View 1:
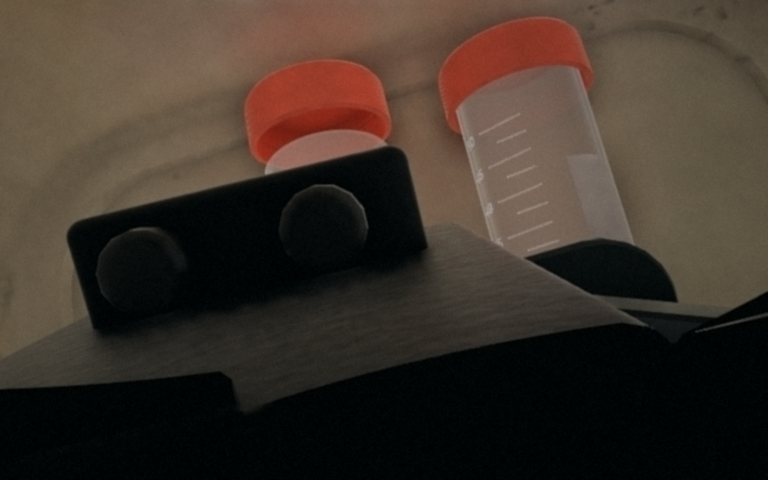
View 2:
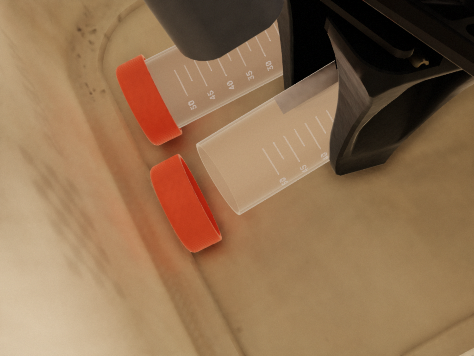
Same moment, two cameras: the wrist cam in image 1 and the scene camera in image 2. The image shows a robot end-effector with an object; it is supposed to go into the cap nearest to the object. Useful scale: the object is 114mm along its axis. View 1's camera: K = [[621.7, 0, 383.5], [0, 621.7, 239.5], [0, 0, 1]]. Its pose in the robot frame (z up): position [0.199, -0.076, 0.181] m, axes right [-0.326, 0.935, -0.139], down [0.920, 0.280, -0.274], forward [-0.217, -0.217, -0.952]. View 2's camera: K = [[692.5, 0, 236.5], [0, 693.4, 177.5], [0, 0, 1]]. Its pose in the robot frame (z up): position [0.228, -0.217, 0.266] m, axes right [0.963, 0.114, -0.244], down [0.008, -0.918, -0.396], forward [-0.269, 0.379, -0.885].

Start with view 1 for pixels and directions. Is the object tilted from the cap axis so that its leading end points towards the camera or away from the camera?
Away
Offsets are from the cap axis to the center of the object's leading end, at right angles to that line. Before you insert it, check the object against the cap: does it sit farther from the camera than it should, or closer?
Closer
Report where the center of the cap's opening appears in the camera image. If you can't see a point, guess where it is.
(322, 140)
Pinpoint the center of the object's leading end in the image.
(328, 166)
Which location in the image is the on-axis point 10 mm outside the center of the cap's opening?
(329, 177)
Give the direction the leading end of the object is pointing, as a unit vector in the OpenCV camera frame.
[-0.21, -0.90, 0.38]
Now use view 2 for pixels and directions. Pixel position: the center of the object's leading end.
(218, 179)
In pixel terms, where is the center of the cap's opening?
(200, 196)
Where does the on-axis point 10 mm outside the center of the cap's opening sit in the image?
(225, 183)
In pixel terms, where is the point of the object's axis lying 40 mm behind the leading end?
(314, 120)
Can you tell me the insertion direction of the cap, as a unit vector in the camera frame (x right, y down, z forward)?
[-0.89, 0.45, 0.01]
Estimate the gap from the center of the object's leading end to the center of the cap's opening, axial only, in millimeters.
9 mm
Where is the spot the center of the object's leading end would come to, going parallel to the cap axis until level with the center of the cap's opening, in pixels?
(196, 190)
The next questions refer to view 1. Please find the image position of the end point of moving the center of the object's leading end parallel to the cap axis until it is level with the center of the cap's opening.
(322, 133)
